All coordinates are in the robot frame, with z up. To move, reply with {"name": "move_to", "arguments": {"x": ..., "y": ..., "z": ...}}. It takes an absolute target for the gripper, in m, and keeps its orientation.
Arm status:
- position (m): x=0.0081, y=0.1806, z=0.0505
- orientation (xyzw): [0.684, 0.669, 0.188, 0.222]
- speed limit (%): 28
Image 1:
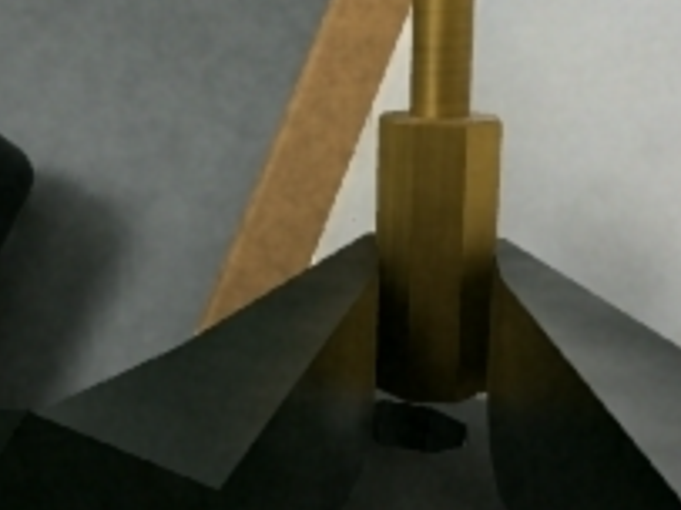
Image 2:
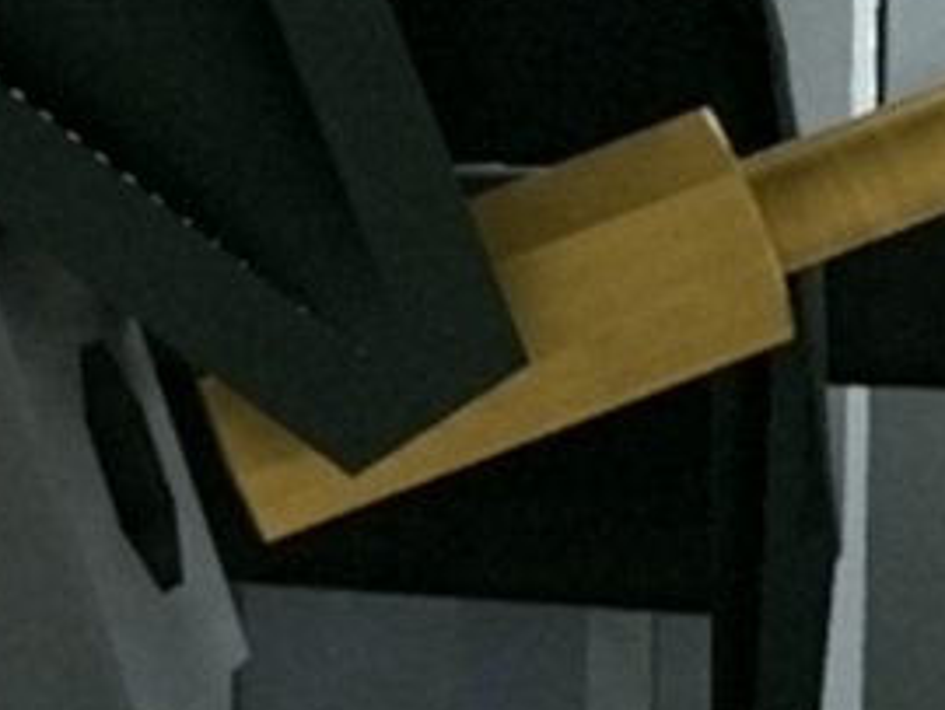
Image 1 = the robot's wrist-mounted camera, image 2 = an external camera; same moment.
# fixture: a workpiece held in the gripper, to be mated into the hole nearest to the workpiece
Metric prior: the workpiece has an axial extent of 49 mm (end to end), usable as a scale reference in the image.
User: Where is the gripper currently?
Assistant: x=0.0081, y=0.1806, z=0.0505
